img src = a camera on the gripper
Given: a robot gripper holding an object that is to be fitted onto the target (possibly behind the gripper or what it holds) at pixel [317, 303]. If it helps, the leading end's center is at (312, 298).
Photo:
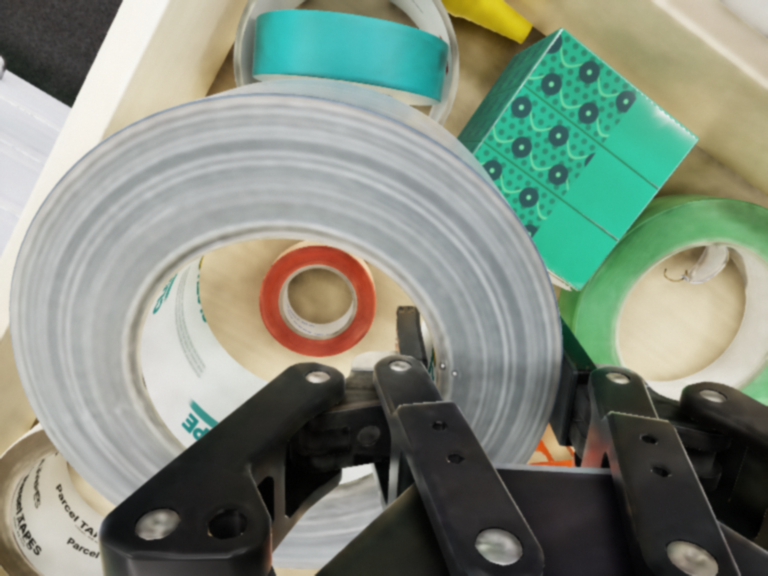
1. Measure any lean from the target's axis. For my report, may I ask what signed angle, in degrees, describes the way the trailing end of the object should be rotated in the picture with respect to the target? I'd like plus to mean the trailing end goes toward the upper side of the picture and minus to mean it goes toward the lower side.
+9°

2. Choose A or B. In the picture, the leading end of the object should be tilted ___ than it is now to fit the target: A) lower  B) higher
A

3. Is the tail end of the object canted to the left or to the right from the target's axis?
Left

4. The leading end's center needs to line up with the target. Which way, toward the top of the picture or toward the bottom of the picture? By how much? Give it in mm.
Down, 21 mm

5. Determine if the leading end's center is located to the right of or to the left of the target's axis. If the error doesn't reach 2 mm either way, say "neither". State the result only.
Right

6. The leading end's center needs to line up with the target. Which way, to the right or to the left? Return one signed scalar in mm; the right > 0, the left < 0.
-4
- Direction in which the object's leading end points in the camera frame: [0.02, -0.41, 0.91]
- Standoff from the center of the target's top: 65 mm
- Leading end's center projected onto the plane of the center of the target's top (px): (325, 258)
